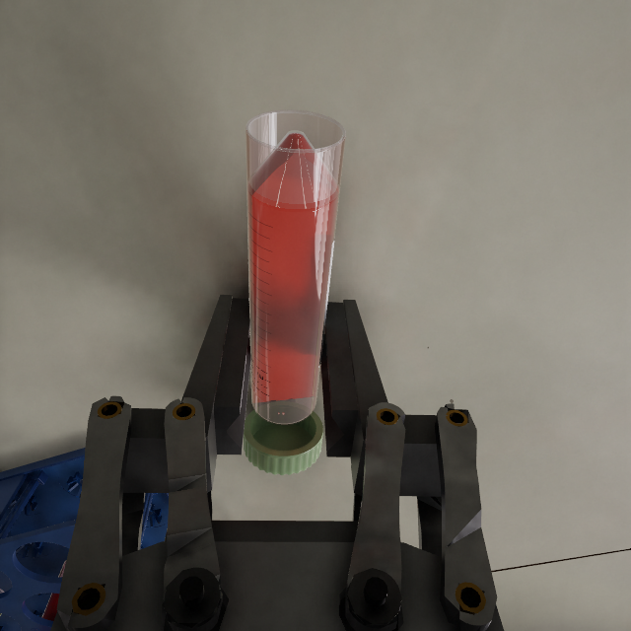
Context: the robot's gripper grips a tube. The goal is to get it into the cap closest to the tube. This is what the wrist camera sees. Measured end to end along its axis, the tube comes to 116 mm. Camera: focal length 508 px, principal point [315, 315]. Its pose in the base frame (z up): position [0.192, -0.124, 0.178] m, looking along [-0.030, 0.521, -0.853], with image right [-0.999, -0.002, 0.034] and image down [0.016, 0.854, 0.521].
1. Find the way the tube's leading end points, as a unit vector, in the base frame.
[0.06, 0.98, -0.20]
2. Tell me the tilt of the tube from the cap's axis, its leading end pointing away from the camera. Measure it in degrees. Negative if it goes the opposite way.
13
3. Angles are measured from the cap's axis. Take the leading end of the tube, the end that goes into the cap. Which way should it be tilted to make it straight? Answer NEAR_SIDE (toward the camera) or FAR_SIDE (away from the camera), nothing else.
NEAR_SIDE
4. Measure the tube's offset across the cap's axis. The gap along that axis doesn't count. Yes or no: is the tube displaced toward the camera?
No
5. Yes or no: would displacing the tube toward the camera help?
Yes
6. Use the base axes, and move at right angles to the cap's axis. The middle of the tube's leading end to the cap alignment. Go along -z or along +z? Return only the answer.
+z
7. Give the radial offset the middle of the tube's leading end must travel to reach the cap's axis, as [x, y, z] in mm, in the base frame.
[-0.2, -0.1, 4.0]
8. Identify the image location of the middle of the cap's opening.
[283, 426]
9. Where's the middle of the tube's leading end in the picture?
[284, 398]
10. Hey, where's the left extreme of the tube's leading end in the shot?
[251, 397]
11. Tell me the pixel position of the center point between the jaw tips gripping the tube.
[287, 324]
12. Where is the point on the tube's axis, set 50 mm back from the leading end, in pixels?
[288, 310]
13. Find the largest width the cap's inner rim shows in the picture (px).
66 px
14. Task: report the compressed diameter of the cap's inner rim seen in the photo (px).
45 px
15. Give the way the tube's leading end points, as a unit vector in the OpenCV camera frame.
[-0.07, 0.73, 0.67]
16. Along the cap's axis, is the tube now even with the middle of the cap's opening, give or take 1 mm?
No
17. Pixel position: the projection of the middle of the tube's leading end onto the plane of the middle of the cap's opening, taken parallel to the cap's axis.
[283, 420]
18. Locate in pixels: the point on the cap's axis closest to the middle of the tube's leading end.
[284, 404]
